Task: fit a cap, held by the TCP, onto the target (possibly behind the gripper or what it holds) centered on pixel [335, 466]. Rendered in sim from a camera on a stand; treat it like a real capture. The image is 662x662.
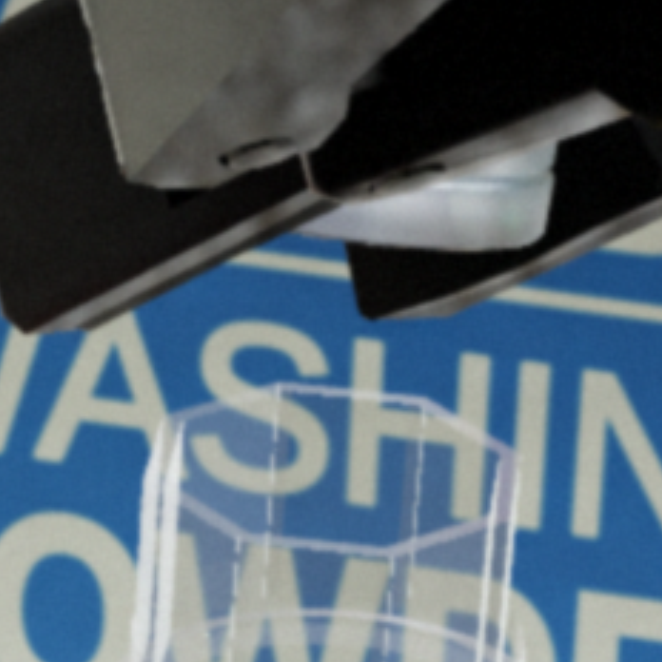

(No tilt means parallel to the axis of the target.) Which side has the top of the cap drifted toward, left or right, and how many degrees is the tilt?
Right, 4°

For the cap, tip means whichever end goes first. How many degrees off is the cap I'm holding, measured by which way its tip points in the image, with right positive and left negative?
-4°

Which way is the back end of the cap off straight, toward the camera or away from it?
Away from the camera, by 15°.

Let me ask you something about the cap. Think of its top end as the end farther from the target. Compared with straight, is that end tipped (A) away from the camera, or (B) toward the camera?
A

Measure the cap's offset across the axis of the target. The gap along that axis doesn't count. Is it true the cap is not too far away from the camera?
No

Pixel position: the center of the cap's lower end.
(320, 202)

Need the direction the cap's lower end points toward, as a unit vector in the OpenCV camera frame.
[-0.15, 0.97, 0.19]

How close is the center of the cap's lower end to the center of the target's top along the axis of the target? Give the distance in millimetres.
8.9 mm

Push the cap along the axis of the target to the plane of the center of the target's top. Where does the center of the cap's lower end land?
(312, 315)
